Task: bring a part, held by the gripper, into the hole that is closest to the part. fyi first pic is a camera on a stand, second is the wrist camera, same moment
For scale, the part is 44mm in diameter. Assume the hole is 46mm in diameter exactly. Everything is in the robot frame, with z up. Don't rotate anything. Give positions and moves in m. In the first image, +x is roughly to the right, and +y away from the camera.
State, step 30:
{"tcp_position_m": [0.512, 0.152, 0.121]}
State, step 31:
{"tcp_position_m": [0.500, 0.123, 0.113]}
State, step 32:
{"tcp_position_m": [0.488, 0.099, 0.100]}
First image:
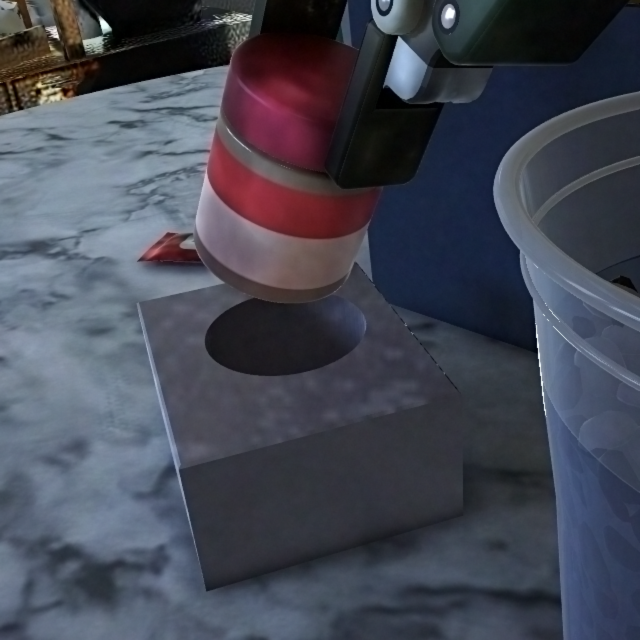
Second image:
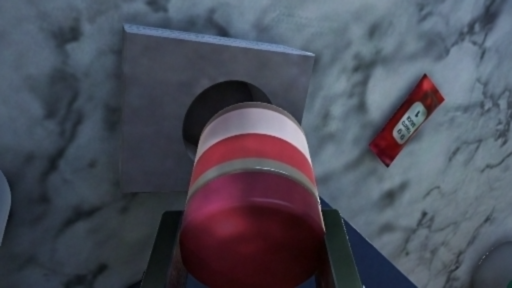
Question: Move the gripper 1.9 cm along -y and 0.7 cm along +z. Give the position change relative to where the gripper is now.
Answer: [0.000, -0.019, 0.007]
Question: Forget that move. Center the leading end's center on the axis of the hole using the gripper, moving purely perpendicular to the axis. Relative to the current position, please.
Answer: [0.001, -0.002, 0.000]
